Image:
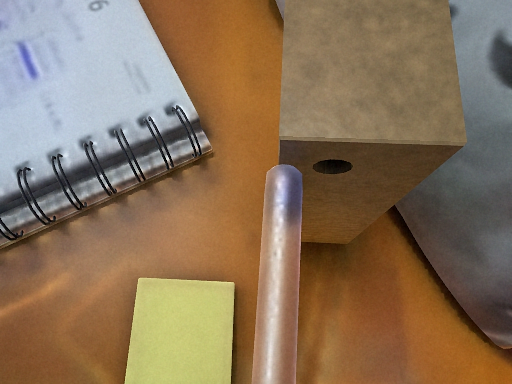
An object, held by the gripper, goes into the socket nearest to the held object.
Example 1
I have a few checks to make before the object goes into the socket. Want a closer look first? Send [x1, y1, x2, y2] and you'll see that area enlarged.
[170, 110, 380, 320]
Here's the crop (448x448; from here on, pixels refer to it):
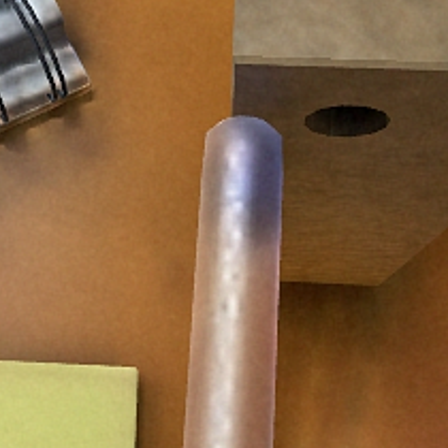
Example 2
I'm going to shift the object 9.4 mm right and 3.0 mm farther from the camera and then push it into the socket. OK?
Yes. It's already straight, so go ahead.
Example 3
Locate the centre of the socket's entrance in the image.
(346, 122)
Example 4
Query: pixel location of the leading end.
(244, 124)
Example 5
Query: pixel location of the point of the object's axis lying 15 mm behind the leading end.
(236, 287)
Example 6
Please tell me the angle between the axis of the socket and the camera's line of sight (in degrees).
68.2
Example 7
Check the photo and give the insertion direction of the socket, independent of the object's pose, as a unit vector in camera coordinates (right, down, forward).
[0.06, -0.95, 0.30]
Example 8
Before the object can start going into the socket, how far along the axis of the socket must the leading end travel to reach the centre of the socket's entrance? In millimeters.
1.5 mm
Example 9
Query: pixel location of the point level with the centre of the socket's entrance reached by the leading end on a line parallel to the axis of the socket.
(245, 109)
